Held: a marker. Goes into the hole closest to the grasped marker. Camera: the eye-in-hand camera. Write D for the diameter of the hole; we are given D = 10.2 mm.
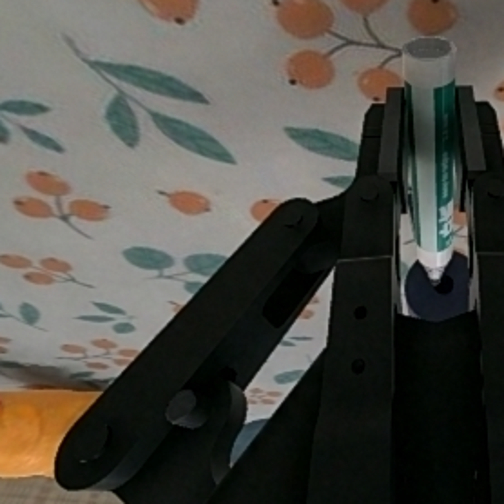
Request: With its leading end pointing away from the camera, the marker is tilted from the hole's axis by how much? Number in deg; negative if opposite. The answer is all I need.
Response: -4
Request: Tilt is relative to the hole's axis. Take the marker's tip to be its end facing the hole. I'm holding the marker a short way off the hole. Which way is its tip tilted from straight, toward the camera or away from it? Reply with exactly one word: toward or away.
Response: toward
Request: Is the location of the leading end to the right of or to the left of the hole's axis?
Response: Left
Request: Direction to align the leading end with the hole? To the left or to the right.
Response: Right
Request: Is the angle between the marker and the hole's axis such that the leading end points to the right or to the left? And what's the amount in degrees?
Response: Left, 1°
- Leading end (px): (435, 283)
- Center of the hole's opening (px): (443, 284)
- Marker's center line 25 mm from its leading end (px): (434, 252)
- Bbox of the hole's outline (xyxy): [433, 274, 453, 294]
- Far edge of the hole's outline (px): (443, 274)
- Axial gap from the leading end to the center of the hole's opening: 1.0 mm
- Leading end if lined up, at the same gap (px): (443, 283)
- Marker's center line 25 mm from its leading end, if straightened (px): (433, 256)
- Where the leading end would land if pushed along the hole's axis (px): (435, 284)
